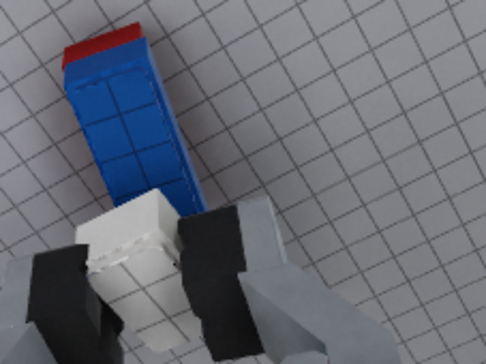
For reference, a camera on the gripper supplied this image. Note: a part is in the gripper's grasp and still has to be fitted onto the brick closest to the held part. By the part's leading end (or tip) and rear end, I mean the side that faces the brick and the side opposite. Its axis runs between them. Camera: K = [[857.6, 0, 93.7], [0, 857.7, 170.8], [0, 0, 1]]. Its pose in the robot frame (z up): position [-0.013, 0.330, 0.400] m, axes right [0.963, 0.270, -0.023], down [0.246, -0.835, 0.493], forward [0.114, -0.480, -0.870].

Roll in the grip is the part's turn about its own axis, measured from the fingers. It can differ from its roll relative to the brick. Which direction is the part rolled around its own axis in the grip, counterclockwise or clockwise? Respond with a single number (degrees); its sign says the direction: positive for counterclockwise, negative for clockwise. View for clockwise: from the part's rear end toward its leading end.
14.3
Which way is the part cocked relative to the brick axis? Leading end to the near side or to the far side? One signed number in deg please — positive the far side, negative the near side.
-8.1
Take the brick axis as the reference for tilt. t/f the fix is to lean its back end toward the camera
true
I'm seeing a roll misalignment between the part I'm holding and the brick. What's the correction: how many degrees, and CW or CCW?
13.0° CW
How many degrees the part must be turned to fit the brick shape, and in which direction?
13.0° clockwise
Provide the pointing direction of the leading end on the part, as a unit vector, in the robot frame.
[-0.04, 0.14, -0.99]
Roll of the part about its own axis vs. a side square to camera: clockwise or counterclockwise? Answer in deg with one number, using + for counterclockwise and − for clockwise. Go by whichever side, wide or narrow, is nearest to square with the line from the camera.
29.7
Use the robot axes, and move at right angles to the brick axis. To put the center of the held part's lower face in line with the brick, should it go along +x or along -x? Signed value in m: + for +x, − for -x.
-0.0011
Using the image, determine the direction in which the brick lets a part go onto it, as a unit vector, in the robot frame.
[0.00, 0.00, -1.00]
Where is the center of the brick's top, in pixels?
(149, 188)
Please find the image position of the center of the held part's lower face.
(153, 253)
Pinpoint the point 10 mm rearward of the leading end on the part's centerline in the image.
(155, 296)
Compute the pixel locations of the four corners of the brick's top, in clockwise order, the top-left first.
(68, 92), (144, 67), (221, 273), (153, 292)
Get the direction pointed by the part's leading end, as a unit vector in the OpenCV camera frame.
[0.03, -0.61, 0.79]
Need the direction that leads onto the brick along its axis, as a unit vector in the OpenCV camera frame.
[0.02, -0.49, 0.87]
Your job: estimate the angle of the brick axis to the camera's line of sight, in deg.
30.7
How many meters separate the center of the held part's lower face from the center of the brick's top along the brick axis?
0.0160 m
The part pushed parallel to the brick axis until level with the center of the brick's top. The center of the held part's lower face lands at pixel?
(150, 203)
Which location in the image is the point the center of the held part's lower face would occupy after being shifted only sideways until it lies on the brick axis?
(152, 237)
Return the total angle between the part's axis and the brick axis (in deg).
8.2
